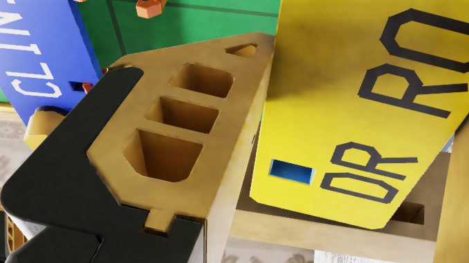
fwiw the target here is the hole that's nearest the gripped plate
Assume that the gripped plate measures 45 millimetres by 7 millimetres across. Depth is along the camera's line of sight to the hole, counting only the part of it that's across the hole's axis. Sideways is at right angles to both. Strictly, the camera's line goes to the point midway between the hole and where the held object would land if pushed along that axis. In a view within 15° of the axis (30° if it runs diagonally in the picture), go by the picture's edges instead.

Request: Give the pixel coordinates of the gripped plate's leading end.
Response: x=316, y=207
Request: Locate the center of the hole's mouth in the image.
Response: x=361, y=204
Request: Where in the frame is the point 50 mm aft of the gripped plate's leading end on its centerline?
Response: x=353, y=120
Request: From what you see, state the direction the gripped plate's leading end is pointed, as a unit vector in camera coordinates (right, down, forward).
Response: [-0.15, 0.45, 0.88]
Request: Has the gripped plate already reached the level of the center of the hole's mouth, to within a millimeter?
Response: no
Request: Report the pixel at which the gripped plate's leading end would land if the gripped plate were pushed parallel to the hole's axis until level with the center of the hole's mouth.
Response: x=313, y=216
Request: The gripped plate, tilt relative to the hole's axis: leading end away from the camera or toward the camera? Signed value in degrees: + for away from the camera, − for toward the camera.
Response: -5
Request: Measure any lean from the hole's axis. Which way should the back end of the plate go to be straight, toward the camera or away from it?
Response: Toward the camera, by 5°.
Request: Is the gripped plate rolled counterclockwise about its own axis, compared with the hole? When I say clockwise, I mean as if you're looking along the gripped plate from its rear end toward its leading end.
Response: no
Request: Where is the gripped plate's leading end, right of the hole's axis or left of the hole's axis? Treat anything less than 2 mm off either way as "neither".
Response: left
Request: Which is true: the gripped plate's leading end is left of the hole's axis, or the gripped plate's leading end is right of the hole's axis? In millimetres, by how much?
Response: left, 13.4 mm
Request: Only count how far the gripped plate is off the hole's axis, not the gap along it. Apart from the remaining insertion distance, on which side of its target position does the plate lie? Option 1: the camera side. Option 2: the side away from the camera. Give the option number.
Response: 1
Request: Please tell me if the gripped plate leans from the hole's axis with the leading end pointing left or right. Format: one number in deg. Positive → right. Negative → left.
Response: -1
